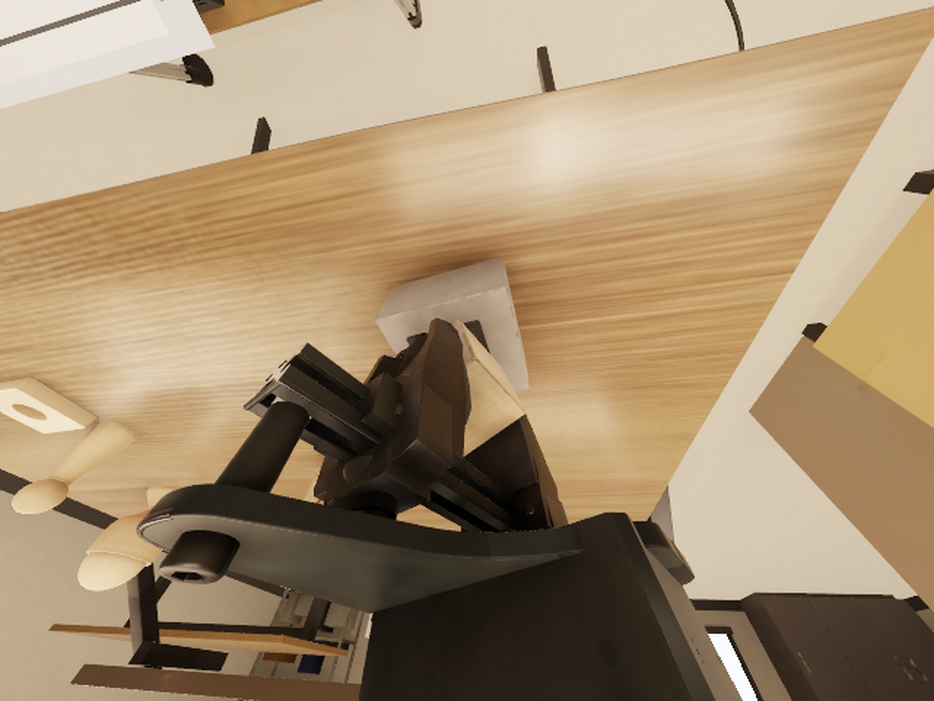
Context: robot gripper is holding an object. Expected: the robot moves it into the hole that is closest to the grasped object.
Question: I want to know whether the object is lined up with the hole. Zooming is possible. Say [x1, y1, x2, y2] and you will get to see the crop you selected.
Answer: [350, 280, 530, 460]
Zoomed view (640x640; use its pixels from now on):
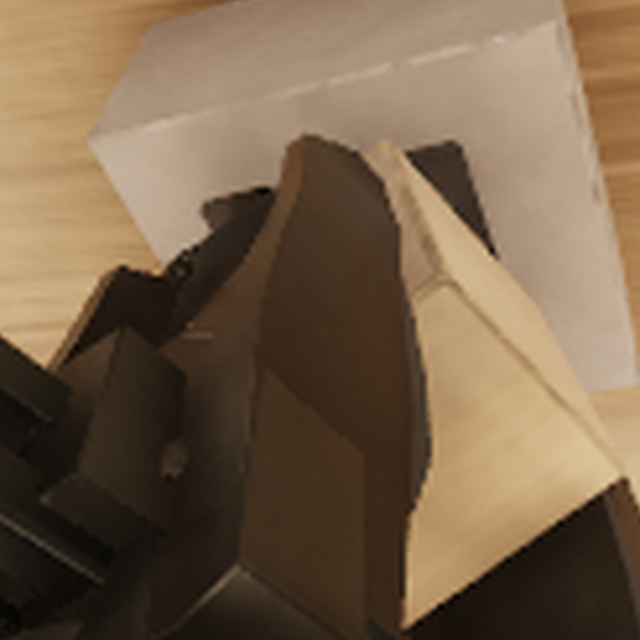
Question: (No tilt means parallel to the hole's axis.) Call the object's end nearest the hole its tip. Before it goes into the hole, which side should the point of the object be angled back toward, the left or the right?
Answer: It should be angled back toward the right.
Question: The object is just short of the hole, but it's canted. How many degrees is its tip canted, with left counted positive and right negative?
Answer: +12°
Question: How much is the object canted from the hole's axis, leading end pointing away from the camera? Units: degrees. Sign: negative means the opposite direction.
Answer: +12
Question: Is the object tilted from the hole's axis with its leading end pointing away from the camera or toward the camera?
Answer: Away
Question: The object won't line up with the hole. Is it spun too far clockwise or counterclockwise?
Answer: It's spun 20° too far counterclockwise.
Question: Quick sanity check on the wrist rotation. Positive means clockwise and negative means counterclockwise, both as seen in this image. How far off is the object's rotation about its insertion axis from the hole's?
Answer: -20°
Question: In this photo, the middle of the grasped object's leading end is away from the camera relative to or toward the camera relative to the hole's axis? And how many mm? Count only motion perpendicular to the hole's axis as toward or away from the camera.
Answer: 0 mm
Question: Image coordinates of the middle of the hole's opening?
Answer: (367, 279)
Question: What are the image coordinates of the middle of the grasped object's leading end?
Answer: (367, 307)
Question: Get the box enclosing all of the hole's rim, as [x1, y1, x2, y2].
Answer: [189, 138, 528, 392]
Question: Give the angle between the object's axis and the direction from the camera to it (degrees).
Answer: 33°
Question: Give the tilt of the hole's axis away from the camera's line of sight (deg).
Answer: 41°
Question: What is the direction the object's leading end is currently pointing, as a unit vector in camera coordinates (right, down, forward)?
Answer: [-0.19, -0.48, 0.86]
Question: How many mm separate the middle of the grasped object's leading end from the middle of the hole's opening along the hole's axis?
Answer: 5 mm
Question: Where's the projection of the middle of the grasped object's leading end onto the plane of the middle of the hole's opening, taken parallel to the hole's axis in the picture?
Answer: (370, 281)
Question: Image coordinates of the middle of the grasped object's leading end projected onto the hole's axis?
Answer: (364, 305)
